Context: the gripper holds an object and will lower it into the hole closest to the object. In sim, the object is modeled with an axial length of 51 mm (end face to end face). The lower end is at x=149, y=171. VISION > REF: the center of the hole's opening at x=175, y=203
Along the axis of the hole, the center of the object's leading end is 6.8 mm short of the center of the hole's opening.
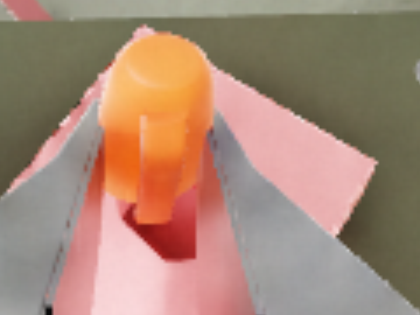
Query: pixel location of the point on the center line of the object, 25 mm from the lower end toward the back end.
x=155, y=125

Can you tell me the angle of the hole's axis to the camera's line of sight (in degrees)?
20

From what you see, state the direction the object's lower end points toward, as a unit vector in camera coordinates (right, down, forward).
[-0.07, 0.43, 0.90]

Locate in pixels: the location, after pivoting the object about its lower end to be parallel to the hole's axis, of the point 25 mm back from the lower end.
x=144, y=121

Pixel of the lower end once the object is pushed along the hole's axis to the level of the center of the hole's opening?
x=150, y=183

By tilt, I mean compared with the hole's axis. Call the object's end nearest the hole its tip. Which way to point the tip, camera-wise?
Toward the camera.

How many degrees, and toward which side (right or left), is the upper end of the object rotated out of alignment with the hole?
5° to the right

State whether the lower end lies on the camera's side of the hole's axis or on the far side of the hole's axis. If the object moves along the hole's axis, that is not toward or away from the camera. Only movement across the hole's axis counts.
far side

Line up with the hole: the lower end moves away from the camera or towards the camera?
towards

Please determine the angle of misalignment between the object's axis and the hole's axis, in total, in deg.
5
